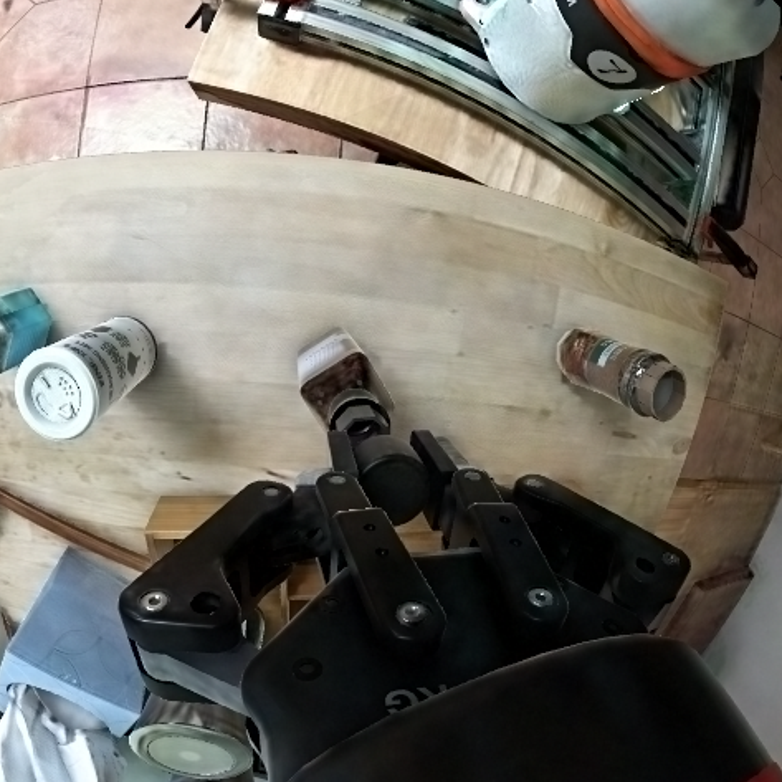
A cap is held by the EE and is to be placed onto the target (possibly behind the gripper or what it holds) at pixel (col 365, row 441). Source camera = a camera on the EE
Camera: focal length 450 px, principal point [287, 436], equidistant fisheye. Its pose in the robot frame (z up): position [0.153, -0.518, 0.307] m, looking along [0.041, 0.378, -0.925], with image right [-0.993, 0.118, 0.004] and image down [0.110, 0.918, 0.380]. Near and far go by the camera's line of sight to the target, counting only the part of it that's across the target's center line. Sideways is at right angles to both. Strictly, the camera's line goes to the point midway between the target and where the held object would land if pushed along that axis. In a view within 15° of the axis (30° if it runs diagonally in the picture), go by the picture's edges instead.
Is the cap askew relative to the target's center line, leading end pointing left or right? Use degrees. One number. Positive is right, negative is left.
0
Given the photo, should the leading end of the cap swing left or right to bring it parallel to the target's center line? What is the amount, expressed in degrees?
0°
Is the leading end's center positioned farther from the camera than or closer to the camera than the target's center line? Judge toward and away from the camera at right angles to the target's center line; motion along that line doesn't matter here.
farther
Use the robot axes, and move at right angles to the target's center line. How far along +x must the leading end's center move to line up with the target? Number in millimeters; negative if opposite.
3
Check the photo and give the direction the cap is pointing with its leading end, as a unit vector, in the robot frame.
[0.00, 0.01, -1.00]
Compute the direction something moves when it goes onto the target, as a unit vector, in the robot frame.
[0.00, 0.00, -1.00]
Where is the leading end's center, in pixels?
[382, 469]
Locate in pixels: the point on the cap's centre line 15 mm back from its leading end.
[390, 489]
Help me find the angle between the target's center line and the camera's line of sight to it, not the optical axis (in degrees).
25°
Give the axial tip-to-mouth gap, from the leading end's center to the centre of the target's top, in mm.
20 mm
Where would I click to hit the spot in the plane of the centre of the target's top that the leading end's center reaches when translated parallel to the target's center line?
[372, 447]
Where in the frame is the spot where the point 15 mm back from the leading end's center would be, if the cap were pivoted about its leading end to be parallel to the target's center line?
[390, 489]
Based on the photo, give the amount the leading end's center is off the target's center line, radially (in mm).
4 mm
